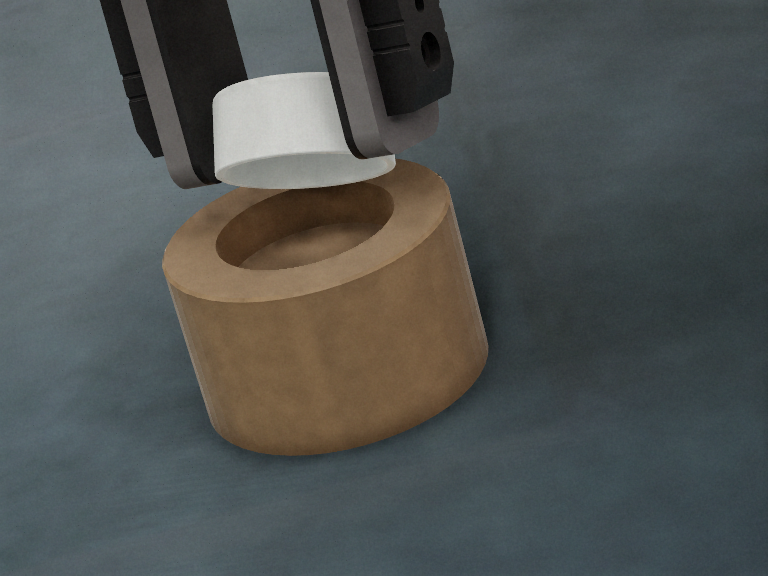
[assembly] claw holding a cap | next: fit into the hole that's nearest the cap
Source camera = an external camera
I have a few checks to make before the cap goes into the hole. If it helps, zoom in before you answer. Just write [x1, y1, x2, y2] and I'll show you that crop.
[80, 10, 480, 410]
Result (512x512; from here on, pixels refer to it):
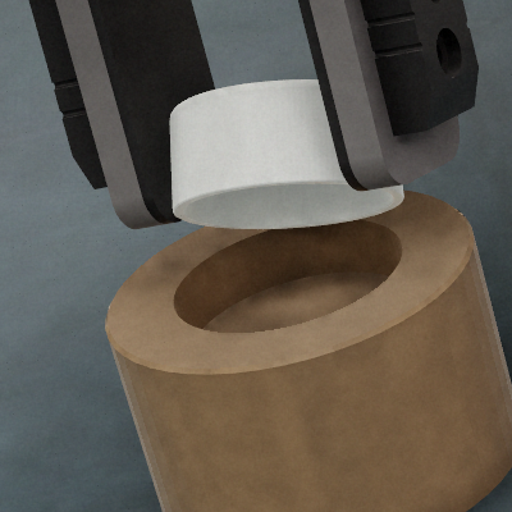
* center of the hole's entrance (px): [287, 274]
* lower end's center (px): [288, 206]
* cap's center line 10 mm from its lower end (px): [284, 133]
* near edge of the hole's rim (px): [301, 323]
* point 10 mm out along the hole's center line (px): [269, 209]
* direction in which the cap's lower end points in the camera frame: [0.07, 0.99, -0.15]
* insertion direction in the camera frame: [0.23, 0.86, 0.44]
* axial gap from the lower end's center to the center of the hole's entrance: 10.4 mm
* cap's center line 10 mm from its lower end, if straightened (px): [269, 139]
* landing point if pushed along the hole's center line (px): [307, 274]
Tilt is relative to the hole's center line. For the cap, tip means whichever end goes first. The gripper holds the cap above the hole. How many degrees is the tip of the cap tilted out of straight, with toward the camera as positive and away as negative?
+35°
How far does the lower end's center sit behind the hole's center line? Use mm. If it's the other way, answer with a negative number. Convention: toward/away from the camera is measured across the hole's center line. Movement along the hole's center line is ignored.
-1.9
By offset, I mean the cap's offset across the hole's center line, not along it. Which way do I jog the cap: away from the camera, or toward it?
away
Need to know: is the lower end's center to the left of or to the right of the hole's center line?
right
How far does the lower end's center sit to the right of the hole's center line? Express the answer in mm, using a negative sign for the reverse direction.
2.6
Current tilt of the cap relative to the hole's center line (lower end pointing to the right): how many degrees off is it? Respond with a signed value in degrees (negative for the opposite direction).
-12
